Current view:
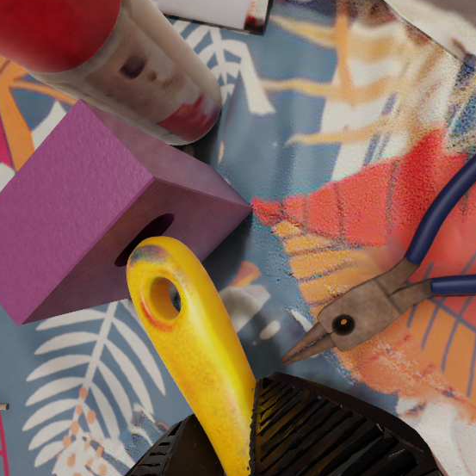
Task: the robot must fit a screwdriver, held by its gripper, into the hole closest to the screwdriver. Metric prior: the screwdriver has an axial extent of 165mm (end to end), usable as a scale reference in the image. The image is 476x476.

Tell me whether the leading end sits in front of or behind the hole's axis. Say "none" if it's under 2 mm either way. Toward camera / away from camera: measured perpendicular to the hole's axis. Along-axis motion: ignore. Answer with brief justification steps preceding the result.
Leading end at [145, 239], hole at [145, 240]
Gap along the axis ≈ 2.8 mm
Pushed straight in, it lands at [138, 231]
Its miss has a component of 11.5 px toward the viewer
Scale that way ≈ 1.12 px/mm
Offset = 11.5 / 1.12 = 10.3 mm
Answer: in front
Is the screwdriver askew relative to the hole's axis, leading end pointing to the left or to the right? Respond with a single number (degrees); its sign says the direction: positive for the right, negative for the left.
15
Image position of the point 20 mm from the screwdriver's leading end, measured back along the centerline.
[181, 311]
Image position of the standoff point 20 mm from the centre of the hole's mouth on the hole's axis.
[194, 295]
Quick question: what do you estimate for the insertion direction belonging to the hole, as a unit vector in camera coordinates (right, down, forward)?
[-0.67, -0.71, 0.23]
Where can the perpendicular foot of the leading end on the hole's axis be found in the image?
[151, 247]
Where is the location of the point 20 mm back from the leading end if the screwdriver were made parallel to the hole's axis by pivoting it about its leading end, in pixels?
[199, 299]
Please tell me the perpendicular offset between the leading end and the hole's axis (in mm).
10.2
